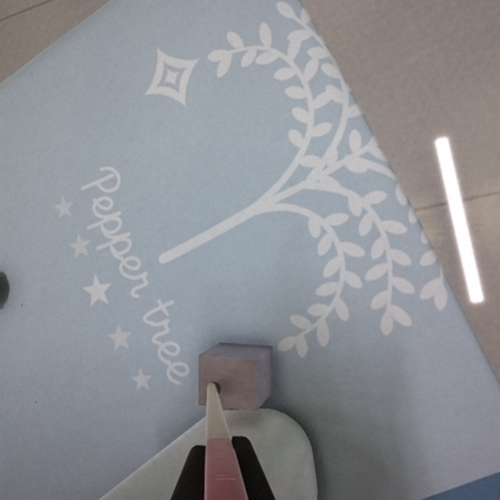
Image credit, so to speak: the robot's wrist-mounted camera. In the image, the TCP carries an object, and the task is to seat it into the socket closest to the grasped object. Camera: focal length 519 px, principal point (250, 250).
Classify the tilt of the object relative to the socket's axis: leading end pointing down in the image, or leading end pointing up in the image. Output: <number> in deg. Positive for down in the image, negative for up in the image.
12

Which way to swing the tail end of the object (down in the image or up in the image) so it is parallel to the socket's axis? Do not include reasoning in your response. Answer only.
down
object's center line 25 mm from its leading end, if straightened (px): (191, 402)

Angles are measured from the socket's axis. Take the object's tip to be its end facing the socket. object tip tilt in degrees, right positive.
-21

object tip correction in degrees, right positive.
21

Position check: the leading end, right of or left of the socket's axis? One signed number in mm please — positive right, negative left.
0.0
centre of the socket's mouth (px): (214, 388)
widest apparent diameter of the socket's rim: 14 px
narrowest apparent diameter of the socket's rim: 13 px
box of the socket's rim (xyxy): [207, 381, 220, 395]
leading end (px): (211, 386)

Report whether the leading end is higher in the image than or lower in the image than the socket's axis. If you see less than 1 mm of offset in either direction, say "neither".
higher

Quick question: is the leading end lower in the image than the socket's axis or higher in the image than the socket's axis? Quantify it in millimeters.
1.9 mm higher
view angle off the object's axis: 5°
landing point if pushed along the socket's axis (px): (214, 384)
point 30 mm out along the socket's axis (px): (190, 407)
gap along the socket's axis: 3.8 mm
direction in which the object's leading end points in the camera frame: [-0.08, 0.17, 0.98]
